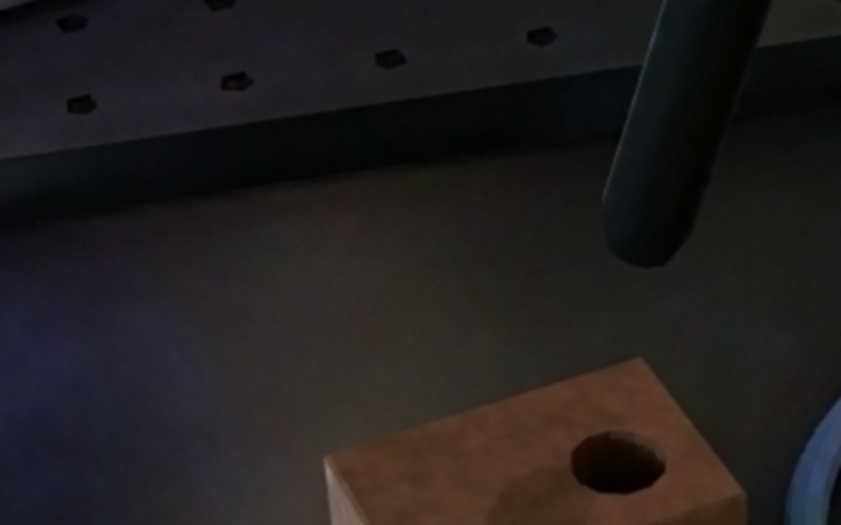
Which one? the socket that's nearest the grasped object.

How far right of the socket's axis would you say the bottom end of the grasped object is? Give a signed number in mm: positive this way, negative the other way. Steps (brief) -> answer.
Bottom at (639, 240), socket at (617, 462)
Gap along the axis ≈ 30.2 mm
Pushed straight in, it lands at (644, 442)
Its miss has a component of 26.8 px right
Scale that way ≈ 8.38 px/mm
Offset = 26.8 / 8.38 = 3.2 mm
Answer: +3.2
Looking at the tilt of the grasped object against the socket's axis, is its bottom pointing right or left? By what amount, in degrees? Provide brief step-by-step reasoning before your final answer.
Bottom at (639, 240)
30 mm back along its center line: (707, 34)
If it were straight, that would be at (634, 15)
The difference has a component of 72.3 px right
At about 9.45 px/mm, that's 72.3 / 9.45 = 7.7 mm
Its upper end leans asin(7.7 / 30) = 15° that way, so its bottom points left
Answer: 15 degrees left
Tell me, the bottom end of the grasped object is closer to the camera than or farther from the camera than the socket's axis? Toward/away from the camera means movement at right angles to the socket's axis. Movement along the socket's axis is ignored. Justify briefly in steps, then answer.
Bottom at (639, 240), socket at (617, 462)
Gap along the axis ≈ 30.2 mm
Pushed straight in, it lands at (644, 442)
Its miss has a component of 18.7 px farther from the camera
Scale that way ≈ 5.46 px/mm
Offset = 18.7 / 5.46 = 3.4 mm
Answer: Farther
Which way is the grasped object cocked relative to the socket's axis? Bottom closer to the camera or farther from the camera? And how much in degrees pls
5 degrees farther
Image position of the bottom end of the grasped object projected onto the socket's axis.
(611, 260)
